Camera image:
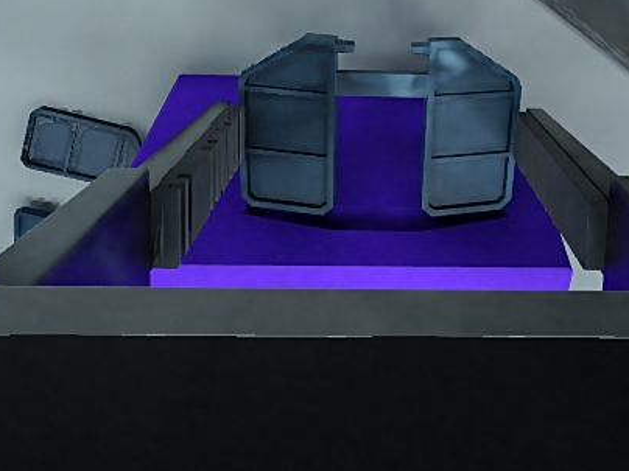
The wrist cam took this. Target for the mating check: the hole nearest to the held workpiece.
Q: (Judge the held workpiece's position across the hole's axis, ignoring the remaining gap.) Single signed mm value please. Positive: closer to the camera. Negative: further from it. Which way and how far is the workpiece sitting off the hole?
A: 2.5
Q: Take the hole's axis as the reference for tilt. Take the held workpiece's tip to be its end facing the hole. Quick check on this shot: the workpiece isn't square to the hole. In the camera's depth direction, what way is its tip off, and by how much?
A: Toward the camera, 10°
